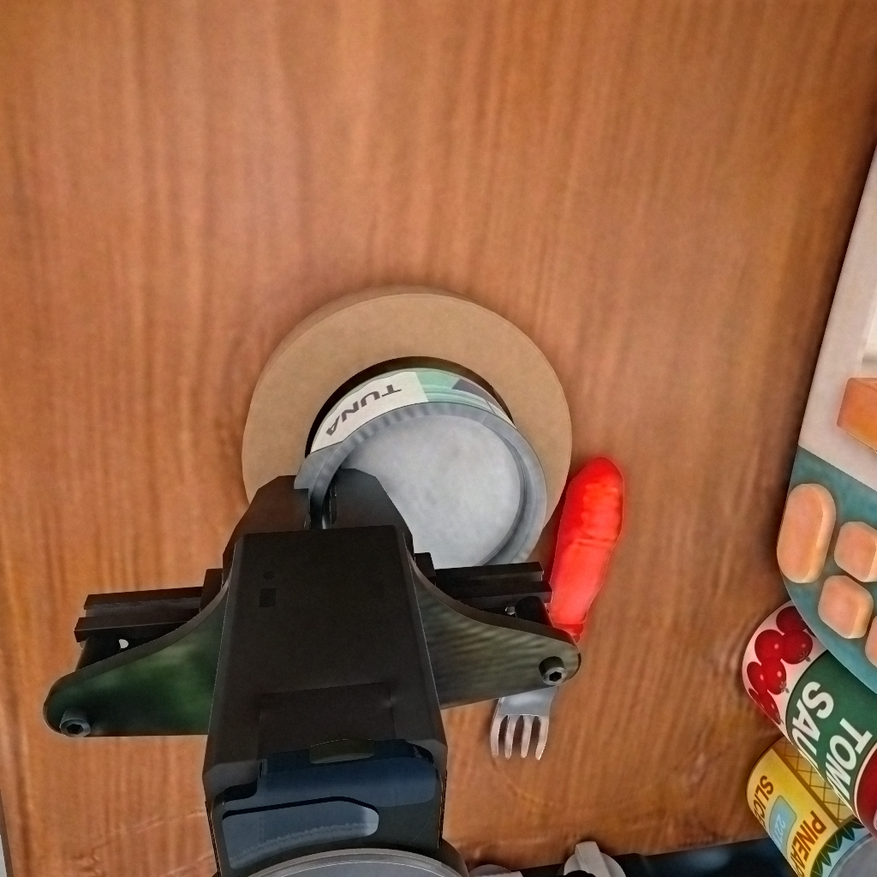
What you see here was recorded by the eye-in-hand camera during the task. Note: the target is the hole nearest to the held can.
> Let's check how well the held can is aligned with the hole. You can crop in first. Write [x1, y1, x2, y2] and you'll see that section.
[220, 260, 610, 650]
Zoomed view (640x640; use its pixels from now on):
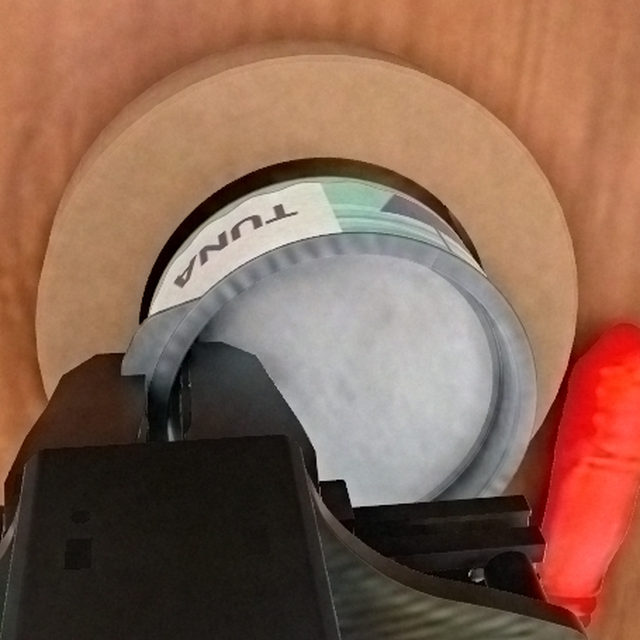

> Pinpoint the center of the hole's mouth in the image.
[318, 331]

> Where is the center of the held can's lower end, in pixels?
[318, 336]

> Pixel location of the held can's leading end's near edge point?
[258, 185]

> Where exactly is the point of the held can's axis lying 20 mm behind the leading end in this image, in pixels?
[335, 385]

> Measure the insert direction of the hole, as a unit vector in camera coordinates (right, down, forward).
[-0.18, -0.34, 0.92]

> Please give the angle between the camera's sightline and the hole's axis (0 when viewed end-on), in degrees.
24

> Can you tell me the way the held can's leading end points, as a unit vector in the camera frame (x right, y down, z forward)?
[-0.19, -0.40, 0.90]

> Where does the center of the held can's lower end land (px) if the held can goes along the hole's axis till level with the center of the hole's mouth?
[316, 331]

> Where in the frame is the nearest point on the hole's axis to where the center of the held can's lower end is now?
[320, 335]

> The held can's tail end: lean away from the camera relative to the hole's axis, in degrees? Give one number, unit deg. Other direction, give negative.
3

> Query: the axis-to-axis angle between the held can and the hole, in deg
4
